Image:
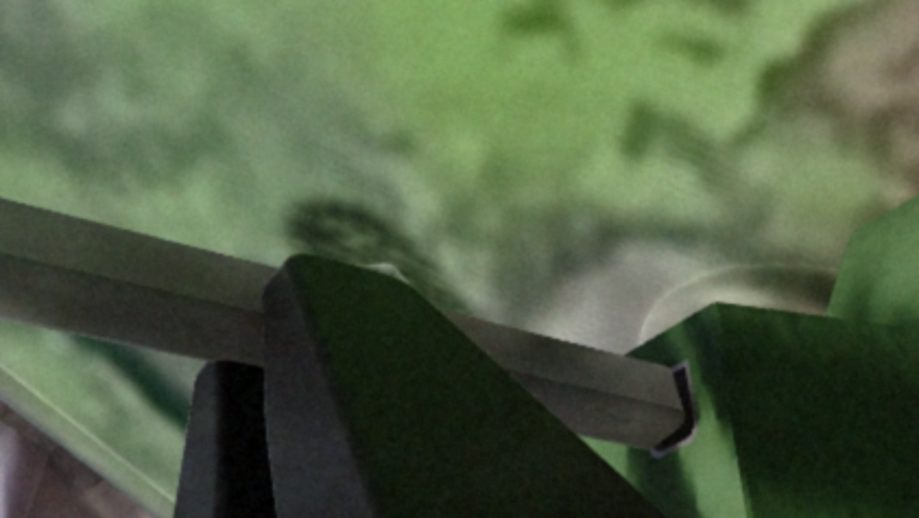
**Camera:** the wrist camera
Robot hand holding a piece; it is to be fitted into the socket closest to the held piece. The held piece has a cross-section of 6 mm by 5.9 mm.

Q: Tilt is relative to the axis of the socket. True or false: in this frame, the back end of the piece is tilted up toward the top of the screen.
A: True
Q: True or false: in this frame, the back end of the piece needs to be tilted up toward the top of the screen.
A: False
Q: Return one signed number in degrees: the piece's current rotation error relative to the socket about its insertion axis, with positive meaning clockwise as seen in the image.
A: -14.1
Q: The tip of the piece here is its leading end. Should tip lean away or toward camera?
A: toward
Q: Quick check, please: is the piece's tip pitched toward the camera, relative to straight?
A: No
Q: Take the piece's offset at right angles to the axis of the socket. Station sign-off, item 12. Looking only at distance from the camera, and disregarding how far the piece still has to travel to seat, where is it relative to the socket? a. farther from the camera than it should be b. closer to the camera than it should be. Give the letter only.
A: b
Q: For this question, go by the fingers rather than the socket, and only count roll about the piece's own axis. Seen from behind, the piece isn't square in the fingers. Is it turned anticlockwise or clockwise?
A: clockwise
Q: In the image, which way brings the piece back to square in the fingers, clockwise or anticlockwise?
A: anticlockwise
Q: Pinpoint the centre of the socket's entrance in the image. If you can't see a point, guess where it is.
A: (668, 411)
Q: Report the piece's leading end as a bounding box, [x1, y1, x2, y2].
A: [635, 368, 693, 456]
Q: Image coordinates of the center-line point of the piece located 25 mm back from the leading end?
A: (440, 362)
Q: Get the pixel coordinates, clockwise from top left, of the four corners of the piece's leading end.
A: (635, 402), (676, 368), (693, 422), (651, 456)
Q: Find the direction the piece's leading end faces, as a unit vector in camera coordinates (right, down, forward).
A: [0.68, 0.16, 0.71]
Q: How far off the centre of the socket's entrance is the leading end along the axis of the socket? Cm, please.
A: 0.19 cm
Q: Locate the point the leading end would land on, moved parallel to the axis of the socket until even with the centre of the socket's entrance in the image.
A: (680, 413)
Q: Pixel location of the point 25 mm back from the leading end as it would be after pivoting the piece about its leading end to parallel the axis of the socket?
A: (422, 394)
